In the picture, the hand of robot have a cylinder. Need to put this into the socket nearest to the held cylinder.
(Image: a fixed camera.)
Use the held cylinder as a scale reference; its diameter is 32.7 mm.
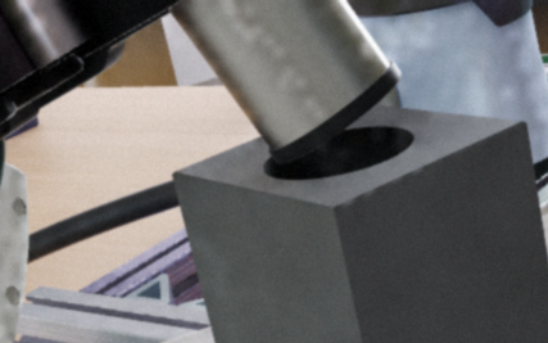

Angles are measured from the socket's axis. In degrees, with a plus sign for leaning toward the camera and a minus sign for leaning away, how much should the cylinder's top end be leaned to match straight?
+6°
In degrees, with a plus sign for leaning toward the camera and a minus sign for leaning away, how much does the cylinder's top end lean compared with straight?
-6°
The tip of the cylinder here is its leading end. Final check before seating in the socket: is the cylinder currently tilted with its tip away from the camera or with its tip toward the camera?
It is tilted with its tip 6° toward the camera.
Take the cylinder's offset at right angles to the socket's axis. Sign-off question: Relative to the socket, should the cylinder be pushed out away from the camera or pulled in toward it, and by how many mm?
Out away from the camera, 1.6 mm
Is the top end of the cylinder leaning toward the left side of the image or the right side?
Left side
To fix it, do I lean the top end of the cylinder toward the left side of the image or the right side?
Right side
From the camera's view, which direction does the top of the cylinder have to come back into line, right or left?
Right
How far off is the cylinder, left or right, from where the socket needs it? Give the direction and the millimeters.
1.8 mm right
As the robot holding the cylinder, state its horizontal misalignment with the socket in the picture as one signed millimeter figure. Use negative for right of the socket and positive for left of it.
-1.8 mm
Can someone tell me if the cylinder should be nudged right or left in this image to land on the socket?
It should be nudged left.
